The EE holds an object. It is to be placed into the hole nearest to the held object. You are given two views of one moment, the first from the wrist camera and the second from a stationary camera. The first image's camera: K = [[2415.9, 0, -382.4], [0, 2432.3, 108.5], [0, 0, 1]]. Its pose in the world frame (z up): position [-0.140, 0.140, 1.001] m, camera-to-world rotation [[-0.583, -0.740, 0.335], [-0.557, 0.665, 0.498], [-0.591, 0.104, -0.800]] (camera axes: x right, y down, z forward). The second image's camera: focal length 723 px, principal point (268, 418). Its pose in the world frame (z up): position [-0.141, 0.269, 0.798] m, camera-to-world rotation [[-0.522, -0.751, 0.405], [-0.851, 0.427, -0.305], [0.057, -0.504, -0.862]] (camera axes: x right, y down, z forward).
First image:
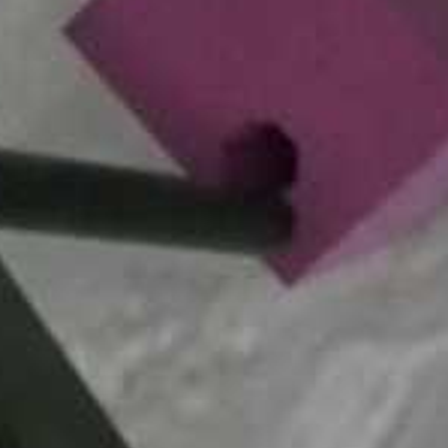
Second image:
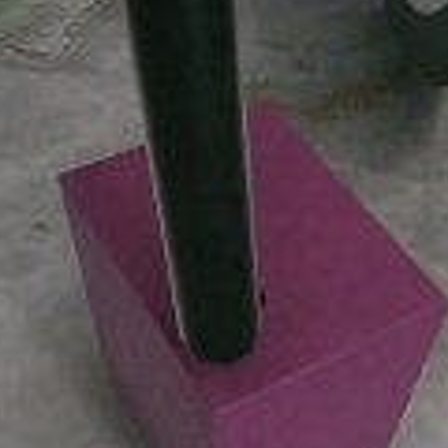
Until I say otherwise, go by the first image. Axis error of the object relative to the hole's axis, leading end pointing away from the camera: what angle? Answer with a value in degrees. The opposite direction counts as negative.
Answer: -4

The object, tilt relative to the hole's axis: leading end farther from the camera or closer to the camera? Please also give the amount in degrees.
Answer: 4° closer

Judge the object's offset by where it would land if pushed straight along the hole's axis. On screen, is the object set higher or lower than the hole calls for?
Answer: lower

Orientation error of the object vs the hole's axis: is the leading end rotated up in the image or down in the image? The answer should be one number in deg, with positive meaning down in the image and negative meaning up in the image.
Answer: 14

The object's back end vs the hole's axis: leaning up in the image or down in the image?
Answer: up

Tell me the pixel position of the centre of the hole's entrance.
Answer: (259, 161)

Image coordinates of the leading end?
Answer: (271, 224)

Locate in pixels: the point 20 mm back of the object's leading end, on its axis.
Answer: (179, 212)

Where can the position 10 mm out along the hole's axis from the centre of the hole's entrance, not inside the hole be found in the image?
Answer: (226, 172)

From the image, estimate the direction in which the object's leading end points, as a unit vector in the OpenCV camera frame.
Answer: [0.70, 0.10, 0.71]

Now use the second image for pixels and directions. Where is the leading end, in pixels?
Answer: (222, 346)

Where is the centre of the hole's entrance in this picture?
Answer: (222, 299)

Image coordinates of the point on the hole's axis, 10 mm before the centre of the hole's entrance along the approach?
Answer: (222, 236)

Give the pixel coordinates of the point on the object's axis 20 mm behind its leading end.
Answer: (201, 173)

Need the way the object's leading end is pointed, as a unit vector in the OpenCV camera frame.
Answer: [0.05, 0.68, 0.73]

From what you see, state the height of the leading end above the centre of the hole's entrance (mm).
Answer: 1.0

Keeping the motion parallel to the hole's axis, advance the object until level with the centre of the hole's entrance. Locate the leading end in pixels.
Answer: (222, 351)

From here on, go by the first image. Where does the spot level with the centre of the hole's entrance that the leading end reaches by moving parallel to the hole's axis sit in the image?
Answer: (275, 222)

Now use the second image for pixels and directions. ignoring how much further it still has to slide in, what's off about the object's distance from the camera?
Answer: it's too close

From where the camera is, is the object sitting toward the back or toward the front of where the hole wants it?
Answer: front

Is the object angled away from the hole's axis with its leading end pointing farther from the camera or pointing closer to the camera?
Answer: closer
